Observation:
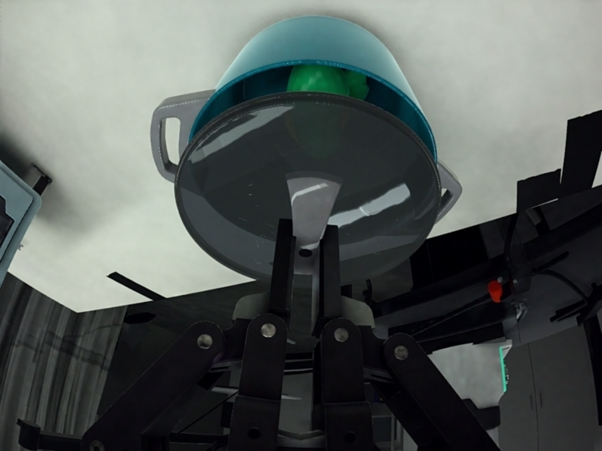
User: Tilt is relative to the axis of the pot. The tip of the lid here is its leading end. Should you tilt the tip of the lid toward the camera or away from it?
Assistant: toward
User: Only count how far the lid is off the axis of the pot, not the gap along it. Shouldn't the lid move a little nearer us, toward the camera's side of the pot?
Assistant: Yes
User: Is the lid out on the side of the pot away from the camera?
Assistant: Yes
